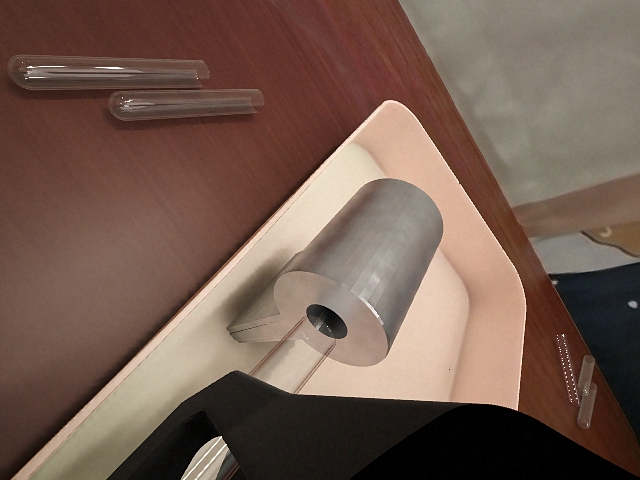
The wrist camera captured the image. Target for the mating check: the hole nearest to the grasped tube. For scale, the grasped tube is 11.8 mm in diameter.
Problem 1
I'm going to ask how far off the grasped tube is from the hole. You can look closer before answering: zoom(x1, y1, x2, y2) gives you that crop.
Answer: zoom(220, 270, 370, 420)
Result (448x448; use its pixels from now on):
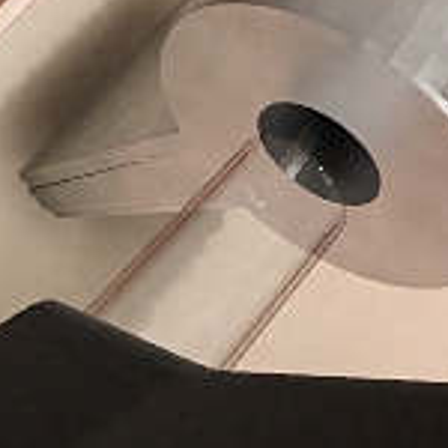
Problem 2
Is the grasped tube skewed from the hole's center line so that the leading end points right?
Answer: Yes
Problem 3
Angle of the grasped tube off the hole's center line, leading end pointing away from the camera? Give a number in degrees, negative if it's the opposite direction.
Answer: 5
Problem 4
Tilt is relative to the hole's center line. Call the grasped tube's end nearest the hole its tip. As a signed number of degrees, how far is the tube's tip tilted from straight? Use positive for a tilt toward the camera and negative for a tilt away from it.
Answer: -5°
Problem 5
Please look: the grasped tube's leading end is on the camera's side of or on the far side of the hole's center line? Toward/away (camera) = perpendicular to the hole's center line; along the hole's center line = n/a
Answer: Far side
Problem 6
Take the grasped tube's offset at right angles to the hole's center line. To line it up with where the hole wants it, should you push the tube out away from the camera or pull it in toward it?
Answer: Pull in
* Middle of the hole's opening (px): [317, 155]
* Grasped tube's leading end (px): [293, 186]
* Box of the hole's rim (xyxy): [257, 102, 380, 206]
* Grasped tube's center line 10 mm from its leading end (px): [227, 261]
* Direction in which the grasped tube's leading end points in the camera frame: [0.56, -0.45, 0.70]
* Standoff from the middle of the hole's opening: 2.8 mm
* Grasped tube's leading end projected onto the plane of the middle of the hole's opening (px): [308, 164]
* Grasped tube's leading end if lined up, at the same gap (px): [302, 177]
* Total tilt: 8 deg
